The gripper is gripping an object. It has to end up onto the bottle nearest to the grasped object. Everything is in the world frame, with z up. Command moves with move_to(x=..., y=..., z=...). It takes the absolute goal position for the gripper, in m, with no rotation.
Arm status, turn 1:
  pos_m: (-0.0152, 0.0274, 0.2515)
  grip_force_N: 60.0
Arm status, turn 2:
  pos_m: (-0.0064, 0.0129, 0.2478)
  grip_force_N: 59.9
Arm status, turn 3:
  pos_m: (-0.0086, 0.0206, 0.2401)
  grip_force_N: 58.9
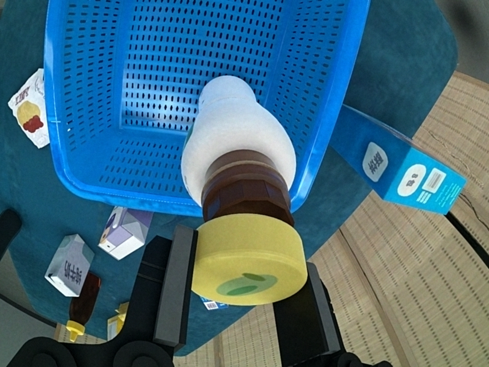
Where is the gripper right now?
(-0.0086, 0.0206, 0.2401)

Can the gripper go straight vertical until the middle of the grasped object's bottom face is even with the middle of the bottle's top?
move_to(x=-0.0086, y=0.0206, z=0.2318)
